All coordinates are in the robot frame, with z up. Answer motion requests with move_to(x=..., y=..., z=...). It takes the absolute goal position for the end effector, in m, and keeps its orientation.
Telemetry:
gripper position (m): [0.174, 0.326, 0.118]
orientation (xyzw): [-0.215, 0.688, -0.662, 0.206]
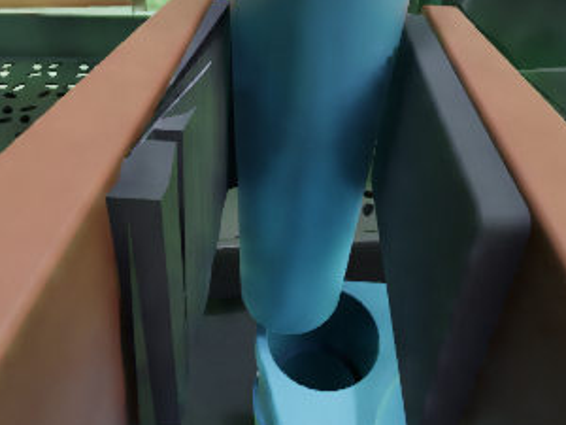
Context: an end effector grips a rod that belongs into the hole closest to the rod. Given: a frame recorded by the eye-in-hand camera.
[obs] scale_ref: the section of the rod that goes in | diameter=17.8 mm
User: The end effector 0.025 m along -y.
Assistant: move_to(x=0.174, y=0.301, z=0.118)
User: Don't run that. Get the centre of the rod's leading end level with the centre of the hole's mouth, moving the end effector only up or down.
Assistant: move_to(x=0.174, y=0.326, z=0.115)
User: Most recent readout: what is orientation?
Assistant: [-0.215, 0.688, -0.662, 0.206]
